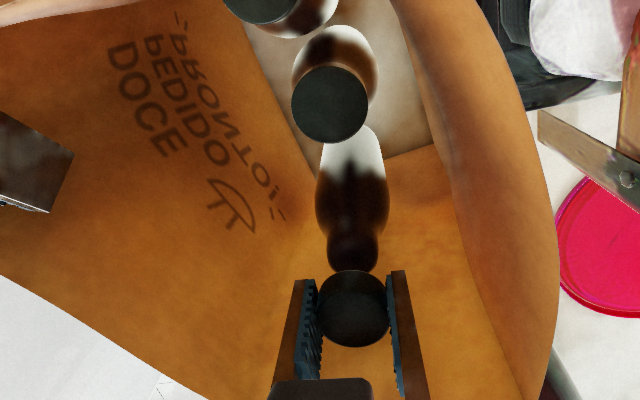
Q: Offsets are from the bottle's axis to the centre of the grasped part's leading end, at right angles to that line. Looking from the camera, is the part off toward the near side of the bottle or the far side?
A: Far side
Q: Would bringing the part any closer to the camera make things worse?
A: No
